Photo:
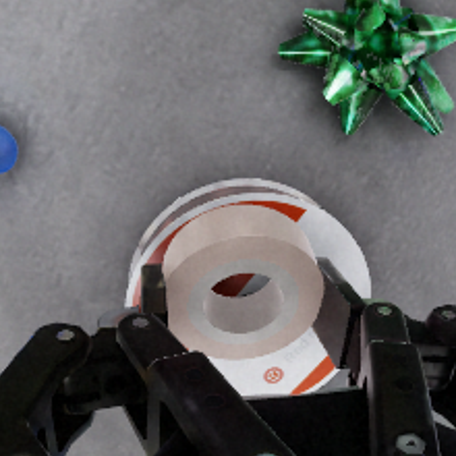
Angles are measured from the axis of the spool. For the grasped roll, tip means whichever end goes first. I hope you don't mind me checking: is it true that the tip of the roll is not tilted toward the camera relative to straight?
No
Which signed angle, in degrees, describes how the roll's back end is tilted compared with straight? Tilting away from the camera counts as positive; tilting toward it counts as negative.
+14°
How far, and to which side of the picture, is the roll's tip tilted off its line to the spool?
5° to the right
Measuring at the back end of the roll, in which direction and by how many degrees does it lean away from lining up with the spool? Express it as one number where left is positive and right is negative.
+5°
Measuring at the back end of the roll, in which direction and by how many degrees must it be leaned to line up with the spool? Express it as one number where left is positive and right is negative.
-5°
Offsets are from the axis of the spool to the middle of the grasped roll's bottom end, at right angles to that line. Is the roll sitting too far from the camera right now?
No
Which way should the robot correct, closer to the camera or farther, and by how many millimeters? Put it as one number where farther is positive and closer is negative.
+25.5 mm
